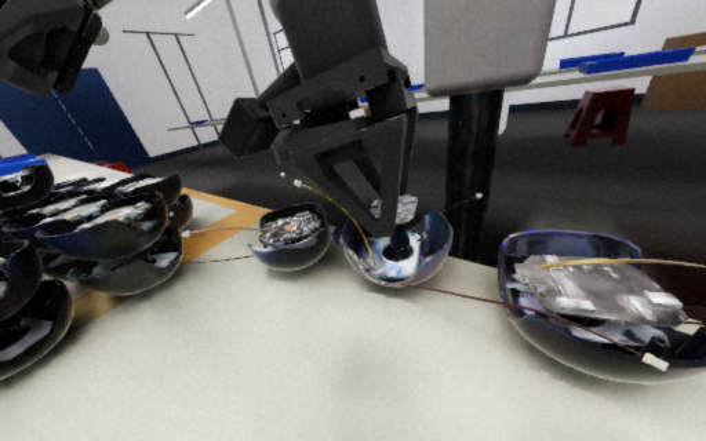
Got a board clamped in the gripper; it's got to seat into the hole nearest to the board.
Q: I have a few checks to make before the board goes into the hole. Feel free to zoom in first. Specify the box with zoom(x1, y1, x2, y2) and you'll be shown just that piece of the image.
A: zoom(310, 140, 450, 280)
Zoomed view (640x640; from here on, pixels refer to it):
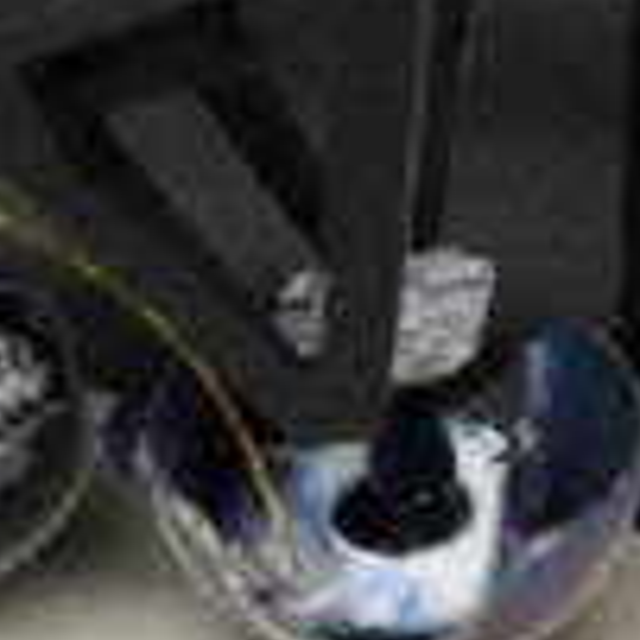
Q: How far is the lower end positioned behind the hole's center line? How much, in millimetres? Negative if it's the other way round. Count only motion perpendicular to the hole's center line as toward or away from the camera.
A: 3
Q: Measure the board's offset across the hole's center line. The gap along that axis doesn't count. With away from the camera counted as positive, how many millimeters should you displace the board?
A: -3 mm
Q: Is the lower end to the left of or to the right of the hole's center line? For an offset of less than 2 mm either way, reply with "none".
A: right
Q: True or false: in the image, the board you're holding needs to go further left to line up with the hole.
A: True
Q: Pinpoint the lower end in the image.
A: (415,475)
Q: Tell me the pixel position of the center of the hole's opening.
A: (394,511)
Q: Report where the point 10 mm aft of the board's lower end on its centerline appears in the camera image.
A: (403,429)
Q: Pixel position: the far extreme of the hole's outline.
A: (392,472)
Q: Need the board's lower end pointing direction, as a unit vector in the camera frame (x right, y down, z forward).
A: [0.29, 0.87, 0.39]
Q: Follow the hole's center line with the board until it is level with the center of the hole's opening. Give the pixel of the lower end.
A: (416,498)
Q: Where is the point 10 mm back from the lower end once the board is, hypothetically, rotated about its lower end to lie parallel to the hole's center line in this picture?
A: (412,430)
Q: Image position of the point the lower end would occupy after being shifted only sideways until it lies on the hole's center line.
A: (392,488)
